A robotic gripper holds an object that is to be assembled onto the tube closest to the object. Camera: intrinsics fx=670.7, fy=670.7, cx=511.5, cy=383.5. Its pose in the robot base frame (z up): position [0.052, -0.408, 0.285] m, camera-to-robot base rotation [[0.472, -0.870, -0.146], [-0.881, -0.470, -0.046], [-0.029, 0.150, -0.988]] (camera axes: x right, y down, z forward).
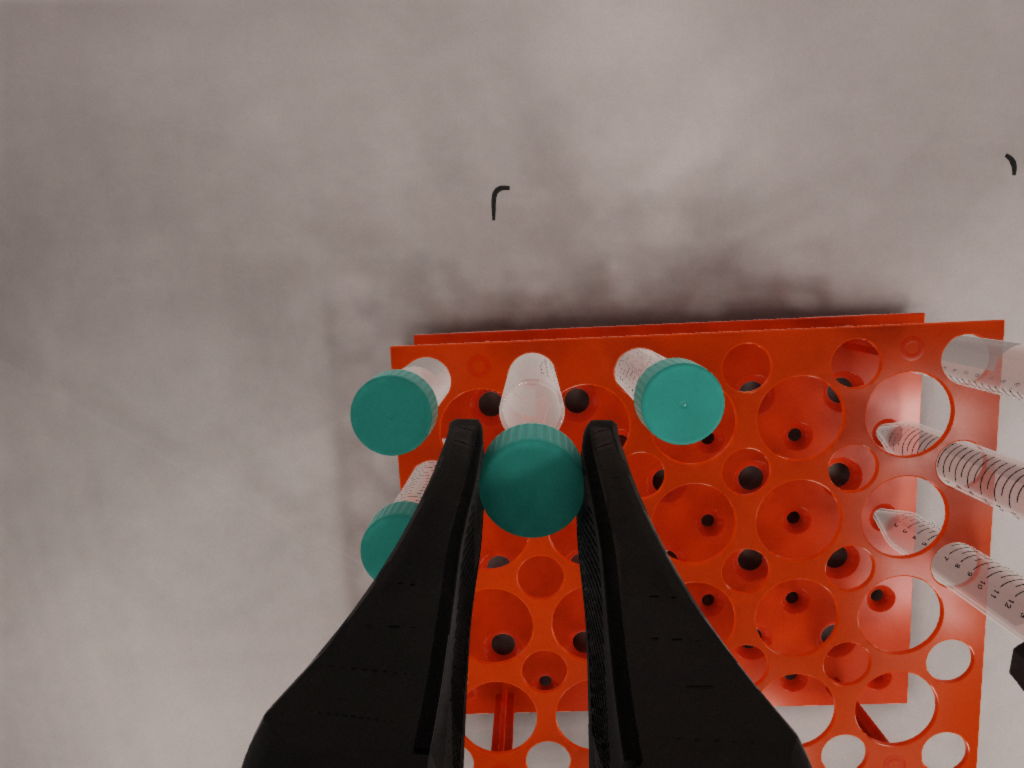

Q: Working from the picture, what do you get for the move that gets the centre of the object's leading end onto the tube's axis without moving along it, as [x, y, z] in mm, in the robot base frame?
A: [6.3, 3.4, 0.0]
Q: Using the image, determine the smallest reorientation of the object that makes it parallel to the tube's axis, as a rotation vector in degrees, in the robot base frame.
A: [-2, 5, 0]
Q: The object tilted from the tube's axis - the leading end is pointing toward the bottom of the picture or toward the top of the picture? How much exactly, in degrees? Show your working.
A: Leading end at [532, 470]
10 mm back along its center line: [531, 489]
If it were straight, that would be at [532, 485]
The difference has a component of 4.5 px toward the bottom of the picture
At about 4.9 px/mm, that's 4.5 / 4.9 = 0.9 mm
Its back end leans asin(0.9 / 10) = 5° that way, so its leading end points toward the top of the picture
So: Up, 5 degrees
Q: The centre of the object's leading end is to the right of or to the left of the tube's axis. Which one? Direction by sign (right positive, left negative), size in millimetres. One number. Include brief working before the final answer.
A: Leading end at [532, 470], tube at [531, 411]
Gap along the axis ≈ 29.2 mm
Pushed straight on, it lands at [532, 438]
Its miss has a component of 0.2 px right
Scale that way ≈ 3.94 px/mm
Offset = 0.2 / 3.94 = 0.1 mm
So: 0.1
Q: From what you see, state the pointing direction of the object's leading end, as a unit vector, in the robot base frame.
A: [0.08, 0.04, -1.00]
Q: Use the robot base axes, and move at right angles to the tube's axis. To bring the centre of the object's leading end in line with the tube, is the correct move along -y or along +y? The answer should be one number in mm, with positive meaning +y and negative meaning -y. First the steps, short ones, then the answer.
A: Move right ≈ -0.1 mm, along [0.47, -0.88, 0.00]
Move toward the bottom of the picture ≈ -7.2 mm, along [-0.88, -0.47, 0.00]
y: -0.1 × -0.88 + -7.2 × -0.47 = 3.5 mm
So: 3.5
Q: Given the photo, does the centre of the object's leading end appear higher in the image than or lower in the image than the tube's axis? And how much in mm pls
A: Lower, 7.2 mm
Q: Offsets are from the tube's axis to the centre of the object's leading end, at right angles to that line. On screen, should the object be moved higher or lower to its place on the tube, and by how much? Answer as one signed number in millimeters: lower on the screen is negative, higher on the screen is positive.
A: +7.2 mm
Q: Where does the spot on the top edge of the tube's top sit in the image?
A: [532, 378]
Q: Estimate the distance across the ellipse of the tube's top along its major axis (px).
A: 67 px
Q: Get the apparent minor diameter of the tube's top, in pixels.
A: 64 px
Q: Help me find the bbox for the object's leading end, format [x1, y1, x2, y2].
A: [481, 422, 583, 517]
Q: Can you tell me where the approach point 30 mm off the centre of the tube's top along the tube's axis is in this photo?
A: [532, 438]
